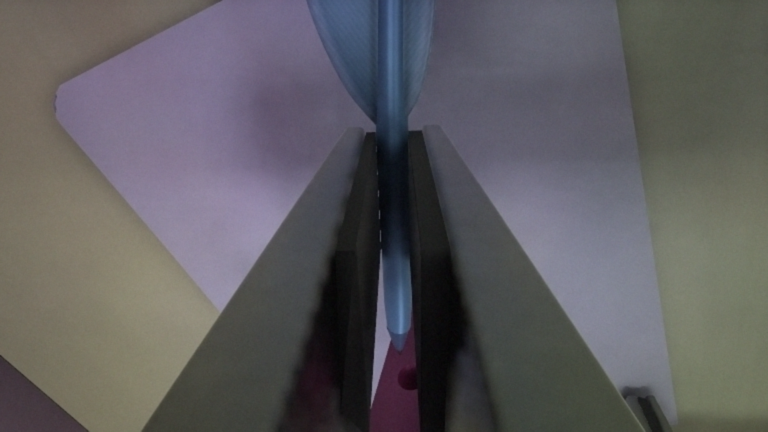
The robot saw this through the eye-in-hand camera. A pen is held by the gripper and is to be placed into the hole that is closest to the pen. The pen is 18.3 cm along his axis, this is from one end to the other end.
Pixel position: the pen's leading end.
[399, 354]
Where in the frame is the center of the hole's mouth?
[413, 375]
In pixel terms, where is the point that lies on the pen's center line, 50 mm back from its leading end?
[390, 169]
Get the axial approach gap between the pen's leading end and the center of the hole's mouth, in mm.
8.5 mm
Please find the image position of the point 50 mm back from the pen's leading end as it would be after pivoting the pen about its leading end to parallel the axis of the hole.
[326, 189]
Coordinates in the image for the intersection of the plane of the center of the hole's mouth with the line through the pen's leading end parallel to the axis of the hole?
[409, 375]
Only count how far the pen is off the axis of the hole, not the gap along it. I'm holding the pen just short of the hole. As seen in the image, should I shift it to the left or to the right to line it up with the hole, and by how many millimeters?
To the right, 1.1 mm
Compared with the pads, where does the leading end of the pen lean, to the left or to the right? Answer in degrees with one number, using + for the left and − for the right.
-1
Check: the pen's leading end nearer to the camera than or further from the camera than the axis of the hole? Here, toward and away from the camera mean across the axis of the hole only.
further
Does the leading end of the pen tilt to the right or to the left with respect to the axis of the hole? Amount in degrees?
left, 16°
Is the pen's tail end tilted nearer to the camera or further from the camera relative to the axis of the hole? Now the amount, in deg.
further, 1°
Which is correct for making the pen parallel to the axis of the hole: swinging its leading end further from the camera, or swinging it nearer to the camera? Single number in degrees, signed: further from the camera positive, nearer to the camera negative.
1
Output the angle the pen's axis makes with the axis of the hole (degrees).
16°
